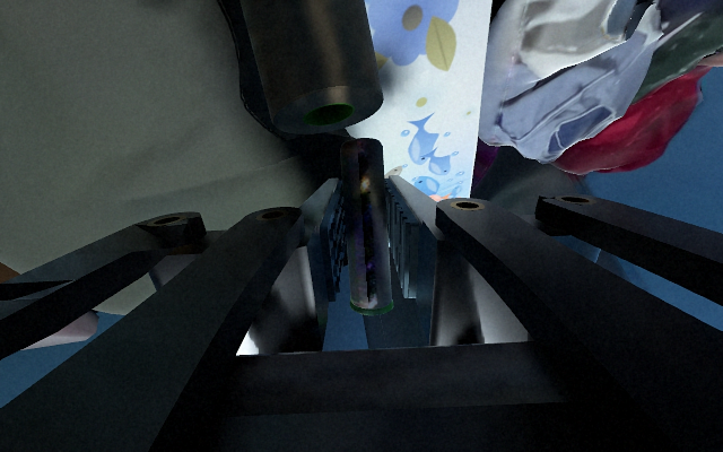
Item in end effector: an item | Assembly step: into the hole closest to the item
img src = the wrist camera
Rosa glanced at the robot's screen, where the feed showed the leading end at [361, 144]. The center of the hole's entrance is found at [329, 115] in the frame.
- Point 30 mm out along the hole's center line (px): [346, 191]
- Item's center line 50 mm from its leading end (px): [367, 262]
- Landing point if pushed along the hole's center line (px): [354, 113]

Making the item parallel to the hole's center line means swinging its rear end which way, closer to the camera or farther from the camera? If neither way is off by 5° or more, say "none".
none
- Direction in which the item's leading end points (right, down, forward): [-0.05, -1.00, -0.07]

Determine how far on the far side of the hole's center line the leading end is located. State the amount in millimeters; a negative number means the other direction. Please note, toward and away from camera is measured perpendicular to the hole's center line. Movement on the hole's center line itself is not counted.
5

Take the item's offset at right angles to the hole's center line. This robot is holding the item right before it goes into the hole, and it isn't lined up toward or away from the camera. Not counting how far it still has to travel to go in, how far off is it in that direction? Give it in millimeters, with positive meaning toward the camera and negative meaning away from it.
-5 mm

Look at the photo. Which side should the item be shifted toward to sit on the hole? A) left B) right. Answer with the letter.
A

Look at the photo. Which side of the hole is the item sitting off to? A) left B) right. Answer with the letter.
B
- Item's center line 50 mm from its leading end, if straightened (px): [385, 258]
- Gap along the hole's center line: 12 mm
